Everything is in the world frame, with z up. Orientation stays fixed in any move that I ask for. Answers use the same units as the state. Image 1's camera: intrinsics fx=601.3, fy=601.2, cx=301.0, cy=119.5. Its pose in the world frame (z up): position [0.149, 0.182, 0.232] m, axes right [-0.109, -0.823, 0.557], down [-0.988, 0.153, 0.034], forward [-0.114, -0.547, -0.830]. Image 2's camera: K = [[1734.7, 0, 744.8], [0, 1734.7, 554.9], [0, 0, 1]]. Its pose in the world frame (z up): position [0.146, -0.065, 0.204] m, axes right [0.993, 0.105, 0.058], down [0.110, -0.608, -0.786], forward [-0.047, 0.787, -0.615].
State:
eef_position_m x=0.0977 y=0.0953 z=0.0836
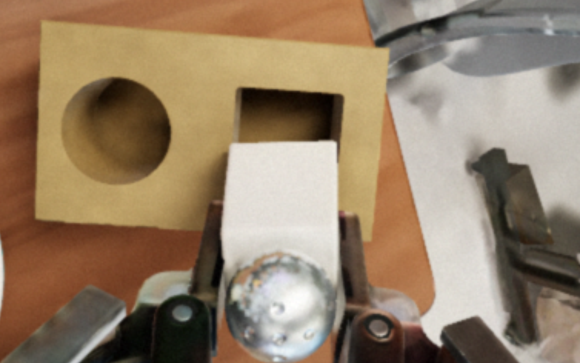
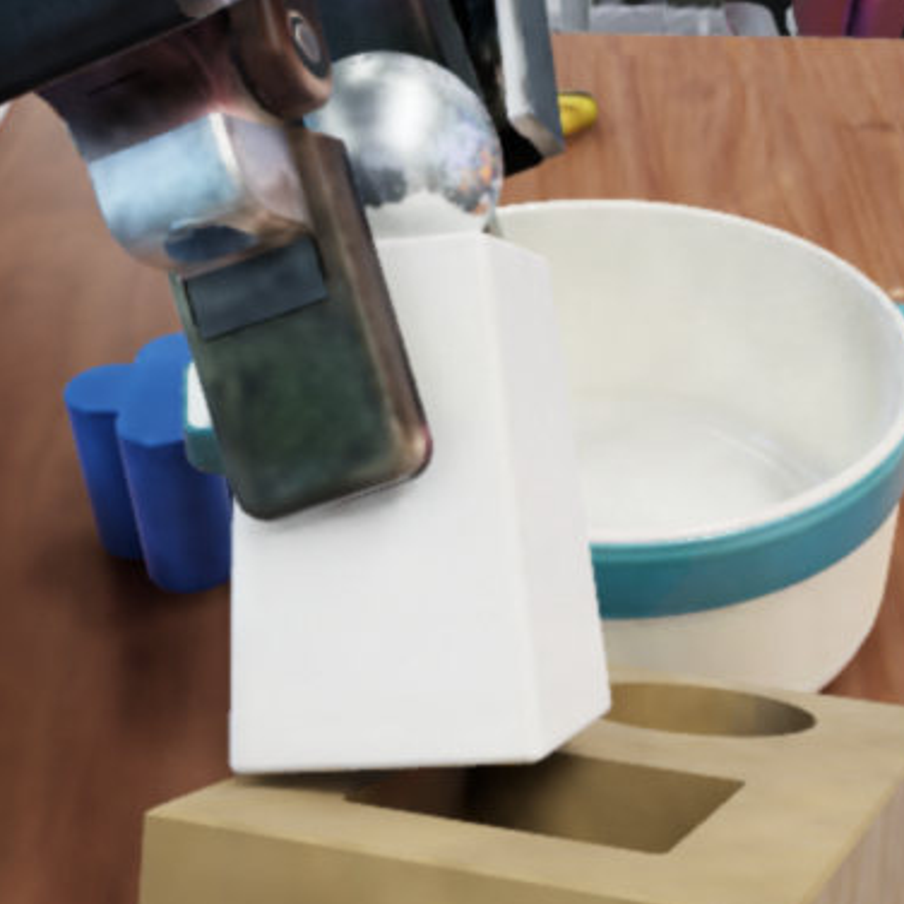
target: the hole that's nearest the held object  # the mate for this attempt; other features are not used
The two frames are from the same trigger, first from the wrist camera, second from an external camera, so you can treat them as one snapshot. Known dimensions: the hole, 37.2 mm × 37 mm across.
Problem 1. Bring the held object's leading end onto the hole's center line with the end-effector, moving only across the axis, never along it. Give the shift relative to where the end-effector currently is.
x=0.0153 y=-0.0021 z=0.0014
